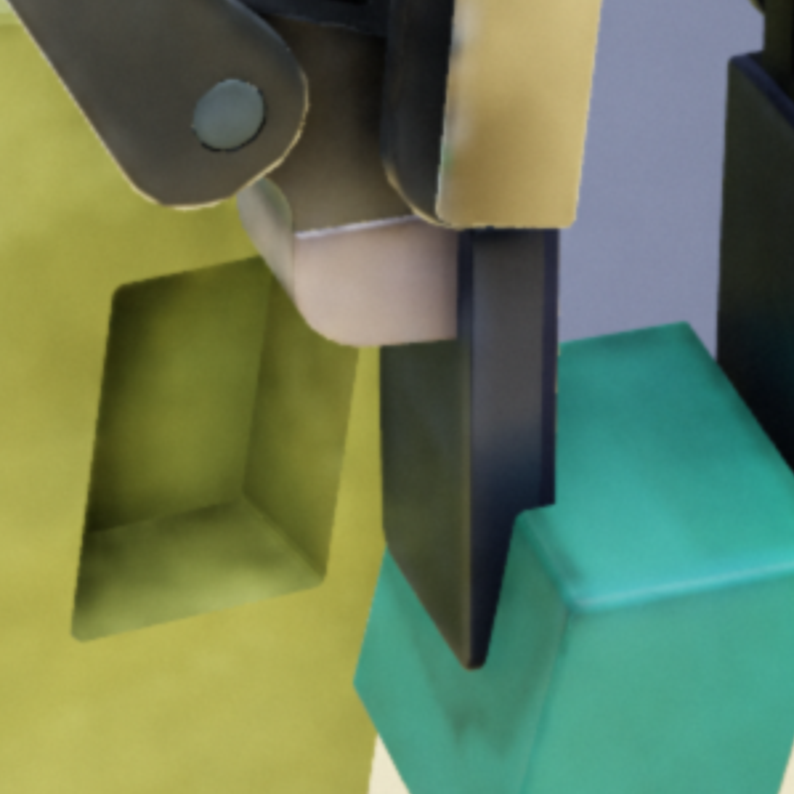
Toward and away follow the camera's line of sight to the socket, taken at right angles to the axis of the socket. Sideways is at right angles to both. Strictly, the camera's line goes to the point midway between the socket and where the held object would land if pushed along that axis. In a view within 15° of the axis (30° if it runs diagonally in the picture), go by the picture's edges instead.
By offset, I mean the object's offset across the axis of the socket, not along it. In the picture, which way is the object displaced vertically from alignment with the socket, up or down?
Up
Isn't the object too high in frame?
Yes
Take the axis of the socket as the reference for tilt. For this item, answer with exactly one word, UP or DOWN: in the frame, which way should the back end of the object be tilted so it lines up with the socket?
UP
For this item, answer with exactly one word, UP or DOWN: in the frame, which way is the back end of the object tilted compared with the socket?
DOWN
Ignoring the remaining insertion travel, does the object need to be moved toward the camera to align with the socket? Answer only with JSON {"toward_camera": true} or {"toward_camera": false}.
{"toward_camera": true}
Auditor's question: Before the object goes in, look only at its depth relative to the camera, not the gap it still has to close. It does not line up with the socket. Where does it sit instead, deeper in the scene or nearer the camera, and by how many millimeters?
Deeper in the scene, 4 mm
